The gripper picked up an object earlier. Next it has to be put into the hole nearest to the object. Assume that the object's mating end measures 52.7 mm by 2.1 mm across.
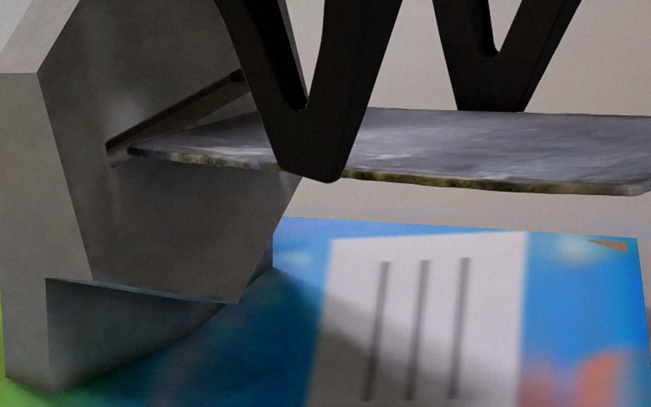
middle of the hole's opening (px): (189, 110)
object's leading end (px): (202, 128)
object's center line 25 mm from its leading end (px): (282, 133)
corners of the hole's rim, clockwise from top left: (103, 142), (262, 55), (269, 81), (111, 169)
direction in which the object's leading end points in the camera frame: [-0.73, -0.06, 0.68]
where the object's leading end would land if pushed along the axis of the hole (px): (188, 128)
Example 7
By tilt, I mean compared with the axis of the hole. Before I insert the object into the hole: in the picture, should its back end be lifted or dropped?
Lifted
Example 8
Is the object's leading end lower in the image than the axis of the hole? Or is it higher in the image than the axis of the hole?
lower
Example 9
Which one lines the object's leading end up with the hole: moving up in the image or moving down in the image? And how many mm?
4 mm up
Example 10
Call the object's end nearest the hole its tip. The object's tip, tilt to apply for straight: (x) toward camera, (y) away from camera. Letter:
x
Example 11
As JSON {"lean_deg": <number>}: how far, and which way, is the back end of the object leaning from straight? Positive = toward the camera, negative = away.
{"lean_deg": 4}
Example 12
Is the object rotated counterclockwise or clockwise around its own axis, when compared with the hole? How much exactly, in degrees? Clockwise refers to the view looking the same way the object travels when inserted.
9° clockwise
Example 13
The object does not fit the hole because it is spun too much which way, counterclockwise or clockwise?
clockwise
